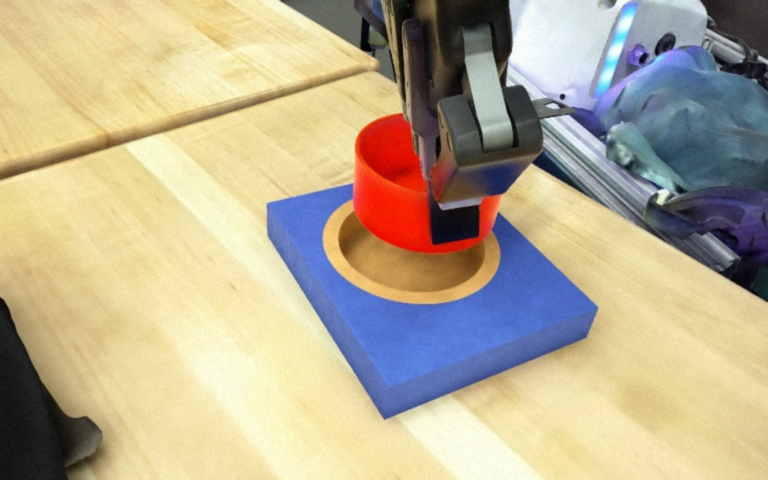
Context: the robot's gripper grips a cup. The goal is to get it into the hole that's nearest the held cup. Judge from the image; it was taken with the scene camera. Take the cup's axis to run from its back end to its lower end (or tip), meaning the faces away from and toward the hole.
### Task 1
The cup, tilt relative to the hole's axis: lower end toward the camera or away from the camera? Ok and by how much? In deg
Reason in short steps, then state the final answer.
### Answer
Lower end at [423, 210]
10 mm back along its center line: [426, 194]
If it were straight, that would be at [426, 194]
The difference has a component of 0.1 px away from the camera
At about 1.17 px/mm, that's 0.1 / 1.17 = 0.1 mm
Its back end leans asin(0.1 / 10) = 1° that way, so its lower end points toward the camera
Answer: Toward, 1°
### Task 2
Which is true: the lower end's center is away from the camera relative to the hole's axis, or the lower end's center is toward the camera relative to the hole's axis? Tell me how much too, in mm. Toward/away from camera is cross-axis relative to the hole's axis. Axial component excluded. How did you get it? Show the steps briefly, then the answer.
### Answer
Lower end at [423, 210], hole at [411, 241]
Gap along the axis ≈ 10.4 mm
Pushed straight in, it lands at [420, 226]
Its miss has a component of 15.5 px away from the camera
Scale that way ≈ 1.24 px/mm
Offset = 15.5 / 1.24 = 12.5 mm
Answer: Away, 12.5 mm
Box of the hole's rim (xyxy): [338, 198, 484, 292]
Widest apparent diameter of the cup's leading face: 139 px
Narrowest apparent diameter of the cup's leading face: 82 px
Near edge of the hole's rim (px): [403, 290]
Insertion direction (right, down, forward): [-0.09, 0.77, 0.63]
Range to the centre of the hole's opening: 33.7 cm
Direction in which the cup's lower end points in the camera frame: [-0.10, 0.77, 0.63]
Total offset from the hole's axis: 13.0 mm
